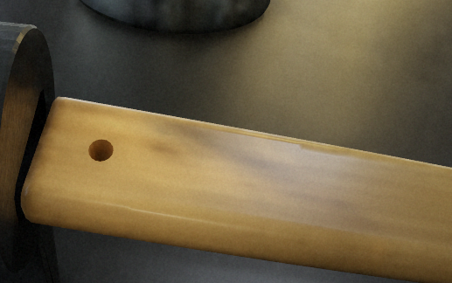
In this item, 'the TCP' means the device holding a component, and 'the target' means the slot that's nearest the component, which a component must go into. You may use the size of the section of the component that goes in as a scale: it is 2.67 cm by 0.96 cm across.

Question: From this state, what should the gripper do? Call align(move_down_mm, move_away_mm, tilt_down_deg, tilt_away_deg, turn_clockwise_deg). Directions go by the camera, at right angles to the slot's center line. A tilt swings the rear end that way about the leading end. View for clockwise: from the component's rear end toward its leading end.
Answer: align(0.0, 0.0, -2, 5, 0)
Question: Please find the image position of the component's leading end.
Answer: (37, 156)
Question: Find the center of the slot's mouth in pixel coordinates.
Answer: (32, 155)
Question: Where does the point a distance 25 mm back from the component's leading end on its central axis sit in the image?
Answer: (164, 175)
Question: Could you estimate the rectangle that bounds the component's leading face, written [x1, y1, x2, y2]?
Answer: [16, 98, 55, 218]
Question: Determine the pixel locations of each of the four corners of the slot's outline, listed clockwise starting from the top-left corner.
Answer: (42, 83), (48, 122), (21, 230), (11, 198)
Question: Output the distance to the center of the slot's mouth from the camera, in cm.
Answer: 10.1 cm
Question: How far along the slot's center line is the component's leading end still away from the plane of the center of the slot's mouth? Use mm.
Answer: 1.1 mm
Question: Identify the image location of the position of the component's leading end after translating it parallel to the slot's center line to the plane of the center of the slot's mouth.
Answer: (32, 156)
